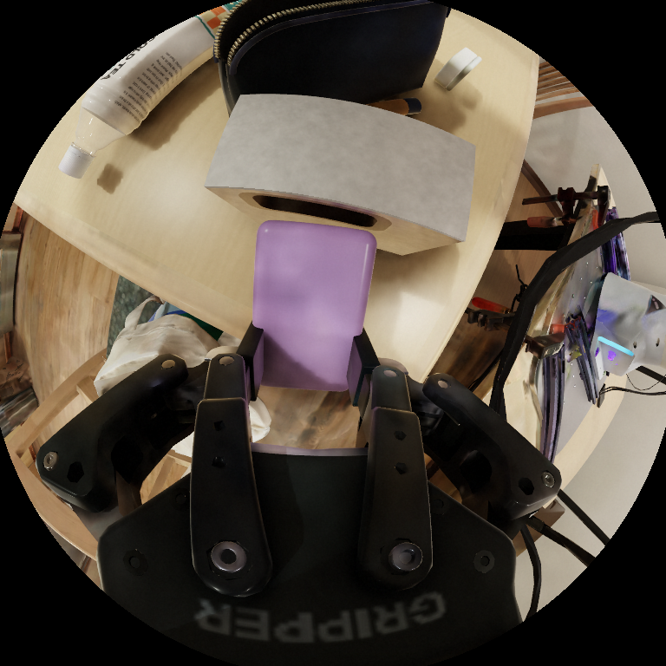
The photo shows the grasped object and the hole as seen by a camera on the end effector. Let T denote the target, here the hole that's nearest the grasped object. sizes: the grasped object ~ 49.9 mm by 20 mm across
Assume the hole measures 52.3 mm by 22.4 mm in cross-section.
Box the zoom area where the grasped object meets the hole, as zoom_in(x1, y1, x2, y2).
zoom_in(180, 160, 500, 480)
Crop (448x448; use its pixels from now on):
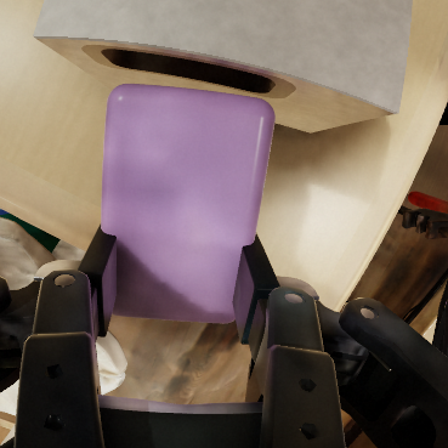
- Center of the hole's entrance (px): [187, 69]
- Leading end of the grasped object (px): [193, 89]
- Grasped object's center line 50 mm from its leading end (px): [176, 242]
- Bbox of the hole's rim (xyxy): [95, 47, 280, 95]
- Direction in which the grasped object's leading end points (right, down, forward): [0.13, -0.92, -0.38]
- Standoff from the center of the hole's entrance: 5.8 mm
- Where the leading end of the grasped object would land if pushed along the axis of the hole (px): [197, 71]
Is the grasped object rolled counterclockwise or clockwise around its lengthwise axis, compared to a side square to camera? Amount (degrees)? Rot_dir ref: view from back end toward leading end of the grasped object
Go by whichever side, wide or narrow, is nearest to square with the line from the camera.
Clockwise, 1°
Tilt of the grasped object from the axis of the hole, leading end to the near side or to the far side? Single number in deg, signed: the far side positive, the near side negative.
-8
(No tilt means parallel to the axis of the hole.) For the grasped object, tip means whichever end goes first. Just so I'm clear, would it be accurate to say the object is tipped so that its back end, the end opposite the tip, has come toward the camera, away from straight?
No
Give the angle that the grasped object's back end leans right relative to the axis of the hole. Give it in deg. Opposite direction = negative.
6
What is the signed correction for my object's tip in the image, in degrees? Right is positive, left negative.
6°
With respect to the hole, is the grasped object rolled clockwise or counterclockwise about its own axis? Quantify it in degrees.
Clockwise, 6°
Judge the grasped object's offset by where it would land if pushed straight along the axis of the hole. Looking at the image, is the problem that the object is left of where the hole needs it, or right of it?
It's right of it.
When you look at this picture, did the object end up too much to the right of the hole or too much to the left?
right
